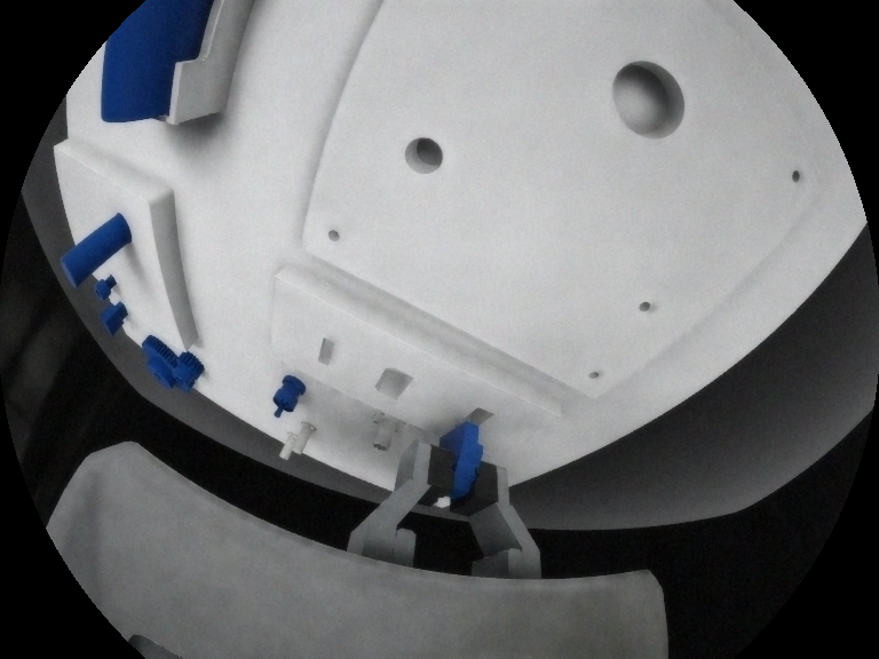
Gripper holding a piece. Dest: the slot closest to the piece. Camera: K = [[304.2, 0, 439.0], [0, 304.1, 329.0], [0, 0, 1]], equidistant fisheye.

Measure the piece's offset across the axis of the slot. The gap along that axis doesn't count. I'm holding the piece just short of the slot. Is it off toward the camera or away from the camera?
It's off toward the camera.
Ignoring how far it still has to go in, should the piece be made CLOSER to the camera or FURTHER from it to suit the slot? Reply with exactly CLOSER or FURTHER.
FURTHER
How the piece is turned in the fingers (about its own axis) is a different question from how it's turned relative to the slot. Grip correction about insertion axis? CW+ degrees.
-6.8°
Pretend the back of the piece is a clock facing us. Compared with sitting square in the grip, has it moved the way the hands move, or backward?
It has moved the way the hands move, 6.8°.
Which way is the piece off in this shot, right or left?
It's off to the left.
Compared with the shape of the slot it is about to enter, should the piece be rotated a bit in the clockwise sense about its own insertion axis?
No
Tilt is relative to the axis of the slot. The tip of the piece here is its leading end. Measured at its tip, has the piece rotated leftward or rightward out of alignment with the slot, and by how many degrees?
Leftward, 4.8°
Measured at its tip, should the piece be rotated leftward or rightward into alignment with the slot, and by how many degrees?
Rightward, 4.8°
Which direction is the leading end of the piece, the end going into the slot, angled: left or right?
left
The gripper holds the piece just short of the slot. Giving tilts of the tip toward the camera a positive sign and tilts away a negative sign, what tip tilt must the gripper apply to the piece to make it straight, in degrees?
+4.0°
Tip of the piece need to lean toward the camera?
Yes
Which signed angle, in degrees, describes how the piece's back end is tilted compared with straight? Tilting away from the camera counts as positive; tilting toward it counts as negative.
-4.0°
